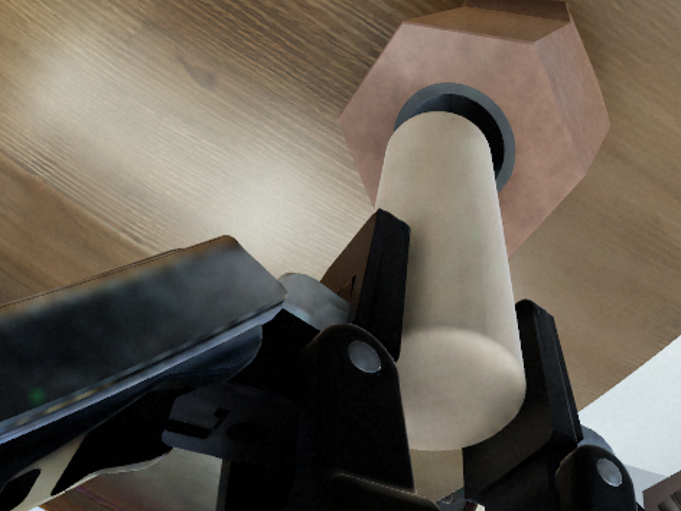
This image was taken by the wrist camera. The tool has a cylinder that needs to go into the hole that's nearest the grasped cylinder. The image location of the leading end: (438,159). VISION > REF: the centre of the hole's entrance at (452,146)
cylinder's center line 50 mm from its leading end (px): (436,259)
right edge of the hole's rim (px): (504,152)
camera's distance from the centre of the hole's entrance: 19.1 cm
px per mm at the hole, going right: 3.2
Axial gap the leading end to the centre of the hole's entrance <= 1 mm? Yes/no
no
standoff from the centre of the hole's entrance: 11 mm
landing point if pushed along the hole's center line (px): (451,148)
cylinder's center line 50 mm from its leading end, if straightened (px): (349,225)
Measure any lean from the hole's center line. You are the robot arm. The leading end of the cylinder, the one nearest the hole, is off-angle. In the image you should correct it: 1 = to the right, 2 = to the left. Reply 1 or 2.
1
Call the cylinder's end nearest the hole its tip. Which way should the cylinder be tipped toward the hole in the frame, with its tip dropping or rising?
dropping
